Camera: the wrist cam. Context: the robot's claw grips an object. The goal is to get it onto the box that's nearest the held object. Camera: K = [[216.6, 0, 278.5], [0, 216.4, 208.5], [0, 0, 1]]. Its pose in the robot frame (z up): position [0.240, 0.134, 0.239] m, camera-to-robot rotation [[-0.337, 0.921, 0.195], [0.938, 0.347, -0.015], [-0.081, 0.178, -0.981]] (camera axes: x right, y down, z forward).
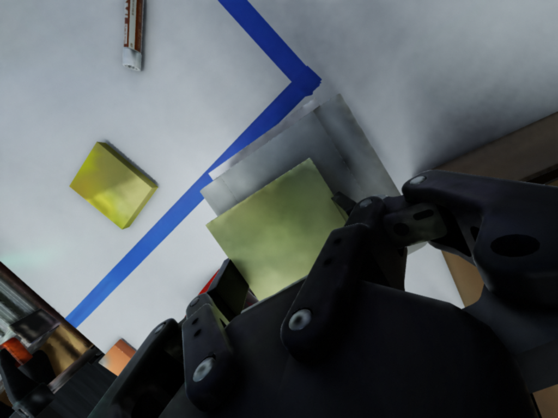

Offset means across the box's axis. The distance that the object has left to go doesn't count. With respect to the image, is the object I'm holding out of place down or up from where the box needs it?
down
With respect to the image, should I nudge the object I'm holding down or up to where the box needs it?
up
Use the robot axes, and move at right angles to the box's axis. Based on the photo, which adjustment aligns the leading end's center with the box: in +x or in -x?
-x
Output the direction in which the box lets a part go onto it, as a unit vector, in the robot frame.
[0.00, 0.00, -1.00]
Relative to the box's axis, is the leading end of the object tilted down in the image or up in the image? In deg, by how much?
Up, 0.4 deg
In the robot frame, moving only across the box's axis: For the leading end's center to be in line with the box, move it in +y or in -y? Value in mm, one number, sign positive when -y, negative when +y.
-6.1
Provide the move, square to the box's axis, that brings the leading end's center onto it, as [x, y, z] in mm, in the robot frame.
[-18.9, 6.1, 0.0]
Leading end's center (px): [289, 239]
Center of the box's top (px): [308, 214]
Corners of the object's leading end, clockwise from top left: [211, 220], [310, 156], [371, 258], [272, 309]
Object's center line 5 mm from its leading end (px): [289, 241]
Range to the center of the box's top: 14.5 cm
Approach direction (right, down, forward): [0.08, -0.18, 0.98]
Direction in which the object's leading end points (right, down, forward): [0.09, -0.19, 0.98]
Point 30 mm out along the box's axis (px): [311, 226]
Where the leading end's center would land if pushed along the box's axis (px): [290, 236]
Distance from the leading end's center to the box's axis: 19.9 mm
